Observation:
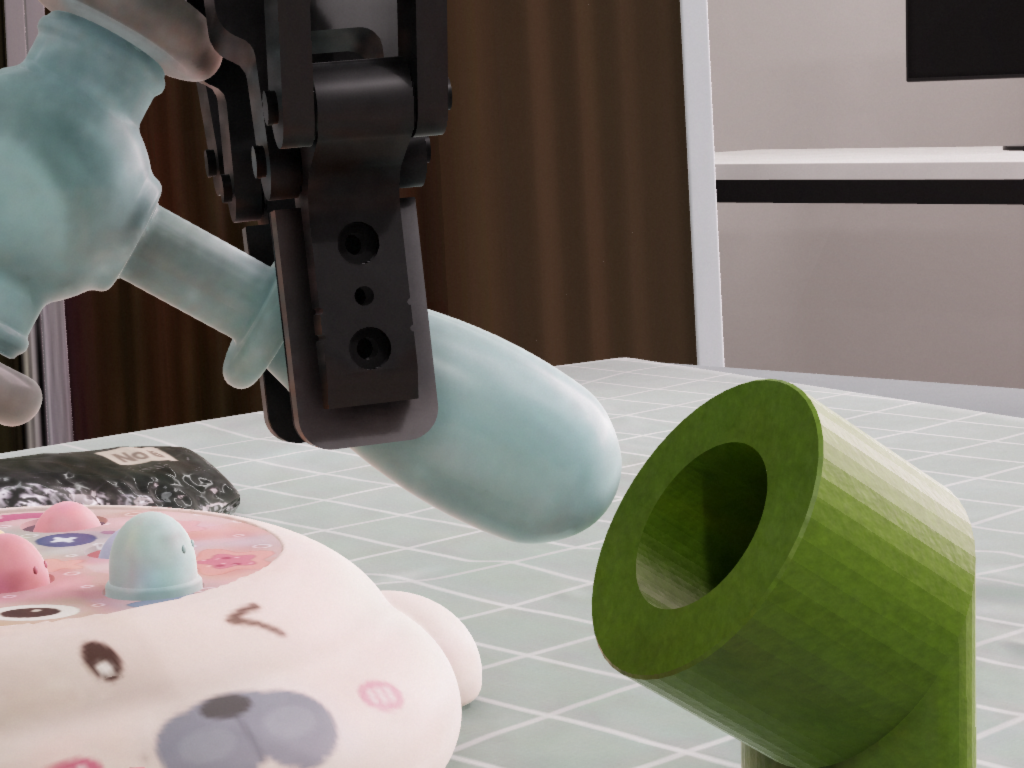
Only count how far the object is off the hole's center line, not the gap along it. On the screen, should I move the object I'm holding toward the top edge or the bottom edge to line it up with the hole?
top
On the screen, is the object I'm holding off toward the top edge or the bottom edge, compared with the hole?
bottom
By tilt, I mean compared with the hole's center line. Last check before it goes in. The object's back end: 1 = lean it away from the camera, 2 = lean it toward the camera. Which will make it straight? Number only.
2
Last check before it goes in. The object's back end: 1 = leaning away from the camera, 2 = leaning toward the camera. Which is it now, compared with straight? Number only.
1
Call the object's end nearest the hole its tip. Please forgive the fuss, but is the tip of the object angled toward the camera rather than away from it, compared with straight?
Yes
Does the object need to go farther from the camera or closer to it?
Farther from the camera, by 19.6 mm.
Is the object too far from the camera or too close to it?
Too close to the camera, by 19.6 mm.
